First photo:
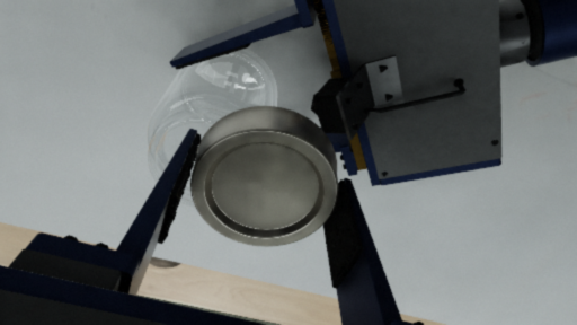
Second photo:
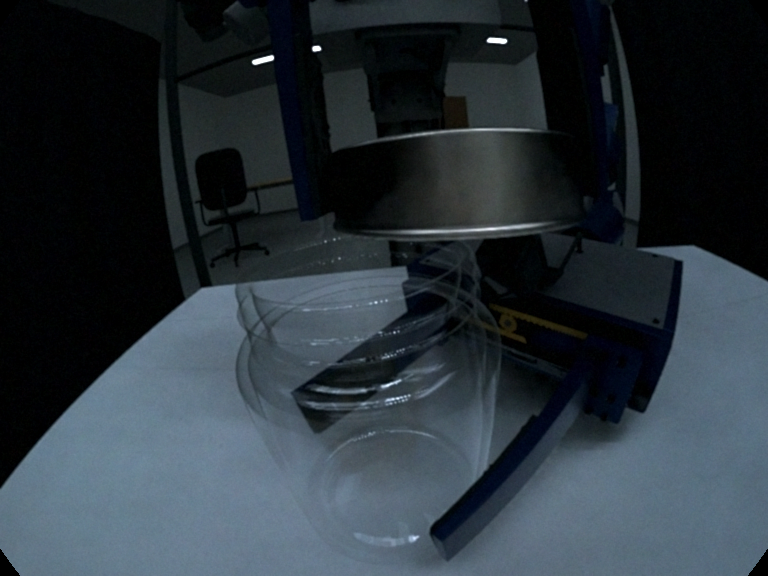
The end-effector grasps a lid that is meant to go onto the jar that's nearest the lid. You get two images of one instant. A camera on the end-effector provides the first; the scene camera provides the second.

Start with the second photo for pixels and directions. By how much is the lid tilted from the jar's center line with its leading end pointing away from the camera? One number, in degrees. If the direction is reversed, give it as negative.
-1

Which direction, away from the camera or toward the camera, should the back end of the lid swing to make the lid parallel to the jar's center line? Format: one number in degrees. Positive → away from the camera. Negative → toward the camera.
-1

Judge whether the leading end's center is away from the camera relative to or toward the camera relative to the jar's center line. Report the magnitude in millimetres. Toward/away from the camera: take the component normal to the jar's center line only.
away, 16.2 mm

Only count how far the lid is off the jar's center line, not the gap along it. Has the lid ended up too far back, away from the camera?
Yes

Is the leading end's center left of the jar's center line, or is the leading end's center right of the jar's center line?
right

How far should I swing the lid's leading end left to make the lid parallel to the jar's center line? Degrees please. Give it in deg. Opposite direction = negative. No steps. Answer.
1

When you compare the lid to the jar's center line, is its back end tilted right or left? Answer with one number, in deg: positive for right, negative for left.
-1

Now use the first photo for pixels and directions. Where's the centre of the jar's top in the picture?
(204, 168)

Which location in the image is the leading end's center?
(266, 170)

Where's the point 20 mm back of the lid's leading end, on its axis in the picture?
(264, 193)

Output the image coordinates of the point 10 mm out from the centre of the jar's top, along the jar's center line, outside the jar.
(201, 179)

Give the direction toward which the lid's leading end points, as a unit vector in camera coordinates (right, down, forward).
[-0.01, -0.54, 0.84]

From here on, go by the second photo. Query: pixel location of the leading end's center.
(459, 212)

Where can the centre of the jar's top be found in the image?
(353, 255)

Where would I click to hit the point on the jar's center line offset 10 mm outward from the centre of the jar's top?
(347, 216)

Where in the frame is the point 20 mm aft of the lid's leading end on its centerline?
(453, 144)

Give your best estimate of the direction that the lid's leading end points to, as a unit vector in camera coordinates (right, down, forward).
[0.12, 0.93, 0.35]

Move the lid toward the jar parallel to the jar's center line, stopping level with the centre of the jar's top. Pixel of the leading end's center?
(460, 232)

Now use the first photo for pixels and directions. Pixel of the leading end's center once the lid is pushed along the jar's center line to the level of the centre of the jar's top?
(267, 163)

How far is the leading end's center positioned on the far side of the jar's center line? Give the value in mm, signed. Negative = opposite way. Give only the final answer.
-10.3

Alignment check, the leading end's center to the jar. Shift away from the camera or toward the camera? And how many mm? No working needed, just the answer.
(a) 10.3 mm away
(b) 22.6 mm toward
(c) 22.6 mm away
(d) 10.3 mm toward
a

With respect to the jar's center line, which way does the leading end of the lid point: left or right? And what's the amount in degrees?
right, 1 degree
